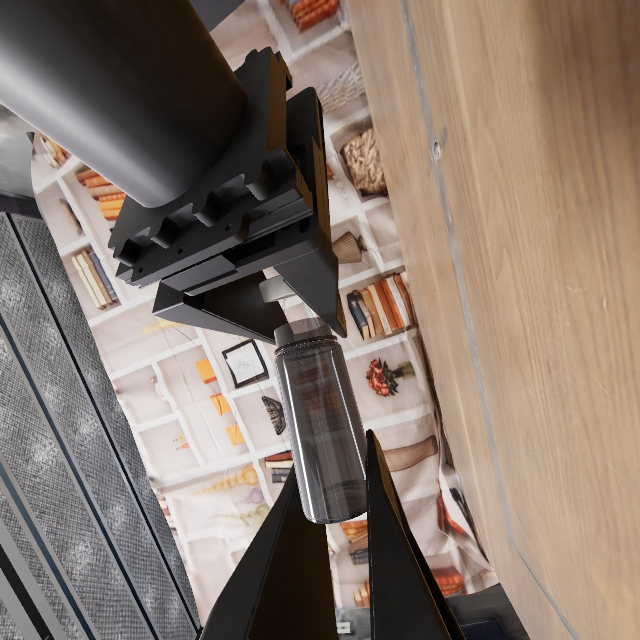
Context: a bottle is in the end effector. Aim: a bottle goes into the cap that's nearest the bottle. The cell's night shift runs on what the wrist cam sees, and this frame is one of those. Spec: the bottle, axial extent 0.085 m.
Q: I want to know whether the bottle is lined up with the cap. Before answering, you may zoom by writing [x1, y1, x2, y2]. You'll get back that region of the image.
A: [130, 240, 440, 550]
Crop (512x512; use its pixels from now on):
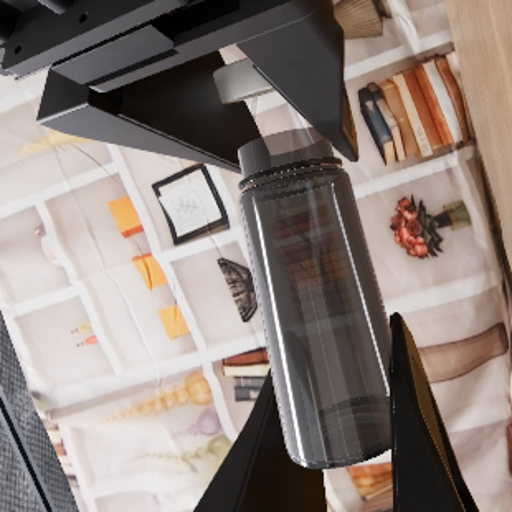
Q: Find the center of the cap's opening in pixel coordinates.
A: (271, 90)
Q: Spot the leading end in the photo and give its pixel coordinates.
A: (283, 143)
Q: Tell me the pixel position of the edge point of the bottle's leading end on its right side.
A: (328, 132)
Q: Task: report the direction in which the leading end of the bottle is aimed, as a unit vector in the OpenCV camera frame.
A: [-0.24, -0.94, 0.24]
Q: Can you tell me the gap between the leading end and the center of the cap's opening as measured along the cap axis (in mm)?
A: 18 mm
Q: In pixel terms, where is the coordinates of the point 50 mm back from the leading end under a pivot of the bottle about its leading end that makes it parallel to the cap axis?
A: (325, 285)
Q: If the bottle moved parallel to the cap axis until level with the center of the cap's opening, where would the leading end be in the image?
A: (267, 89)
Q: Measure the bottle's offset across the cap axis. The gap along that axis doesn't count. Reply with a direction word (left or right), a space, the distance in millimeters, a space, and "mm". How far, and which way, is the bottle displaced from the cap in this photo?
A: left 1 mm
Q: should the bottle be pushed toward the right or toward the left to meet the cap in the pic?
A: toward the right
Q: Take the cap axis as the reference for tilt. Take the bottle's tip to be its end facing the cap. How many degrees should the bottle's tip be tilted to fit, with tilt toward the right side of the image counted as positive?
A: -3°
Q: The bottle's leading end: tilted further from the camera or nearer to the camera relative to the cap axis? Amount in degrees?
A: further, 18°
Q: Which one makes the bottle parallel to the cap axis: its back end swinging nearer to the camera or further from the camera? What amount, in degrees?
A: further, 18°
